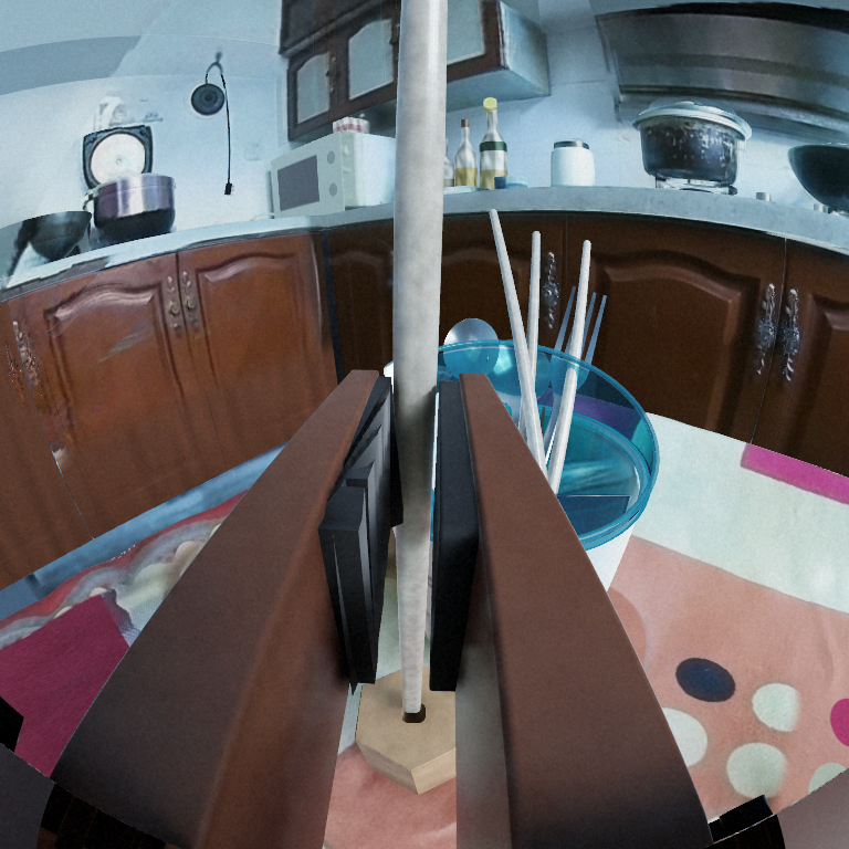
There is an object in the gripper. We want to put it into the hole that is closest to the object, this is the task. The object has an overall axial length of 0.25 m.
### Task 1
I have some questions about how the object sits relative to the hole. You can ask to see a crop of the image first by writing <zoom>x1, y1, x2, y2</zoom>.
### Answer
<zoom>350, 620, 470, 740</zoom>
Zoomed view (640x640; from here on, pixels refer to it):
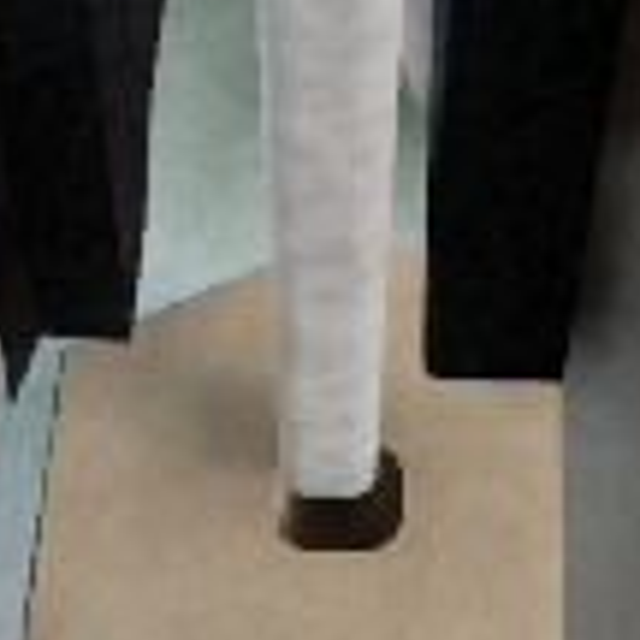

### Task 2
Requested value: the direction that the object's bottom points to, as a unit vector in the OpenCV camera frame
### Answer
[-0.03, 0.85, 0.52]

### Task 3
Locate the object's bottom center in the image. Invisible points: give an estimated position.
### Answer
(328, 458)

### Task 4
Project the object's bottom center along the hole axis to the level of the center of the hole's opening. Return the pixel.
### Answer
(334, 488)

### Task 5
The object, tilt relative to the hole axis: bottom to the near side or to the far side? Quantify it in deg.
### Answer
far side, 7°

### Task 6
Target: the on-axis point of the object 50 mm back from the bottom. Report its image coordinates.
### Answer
(329, 162)

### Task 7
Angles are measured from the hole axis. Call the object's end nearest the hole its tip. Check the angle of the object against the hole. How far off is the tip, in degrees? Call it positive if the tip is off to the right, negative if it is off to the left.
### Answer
-3°

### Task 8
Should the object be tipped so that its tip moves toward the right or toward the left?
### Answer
Its tip should move toward the right.

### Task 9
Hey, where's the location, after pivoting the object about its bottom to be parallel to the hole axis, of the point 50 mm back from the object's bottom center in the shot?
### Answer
(262, 84)

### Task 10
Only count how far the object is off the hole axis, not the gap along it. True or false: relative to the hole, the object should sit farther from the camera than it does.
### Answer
False

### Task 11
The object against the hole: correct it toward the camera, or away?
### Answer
toward the camera

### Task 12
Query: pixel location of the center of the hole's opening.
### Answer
(338, 497)
